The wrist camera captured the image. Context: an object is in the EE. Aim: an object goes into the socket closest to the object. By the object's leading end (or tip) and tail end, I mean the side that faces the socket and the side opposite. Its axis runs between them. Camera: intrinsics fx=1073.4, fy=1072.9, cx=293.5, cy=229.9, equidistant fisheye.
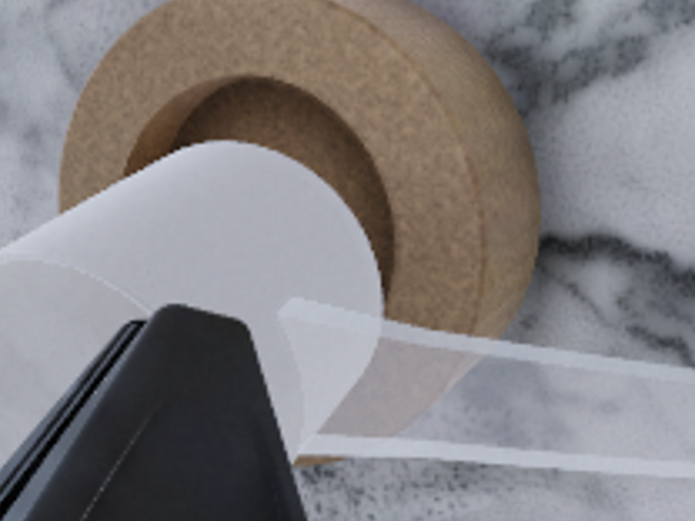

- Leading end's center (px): (251, 277)
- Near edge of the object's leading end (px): (369, 231)
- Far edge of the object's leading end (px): (151, 316)
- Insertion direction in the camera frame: [0.47, -0.19, 0.86]
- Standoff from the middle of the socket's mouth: 5 mm
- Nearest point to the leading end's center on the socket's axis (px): (228, 240)
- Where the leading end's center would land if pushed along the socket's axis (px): (269, 269)
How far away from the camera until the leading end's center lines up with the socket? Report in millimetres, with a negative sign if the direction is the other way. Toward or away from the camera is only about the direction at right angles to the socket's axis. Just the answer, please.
1
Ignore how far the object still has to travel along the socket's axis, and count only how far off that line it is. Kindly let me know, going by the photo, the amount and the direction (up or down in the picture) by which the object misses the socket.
Down, 6 mm
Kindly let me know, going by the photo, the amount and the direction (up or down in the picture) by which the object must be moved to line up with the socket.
Up, 6 mm
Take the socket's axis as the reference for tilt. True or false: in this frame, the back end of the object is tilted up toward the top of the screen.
False
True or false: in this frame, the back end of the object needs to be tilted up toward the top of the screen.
True
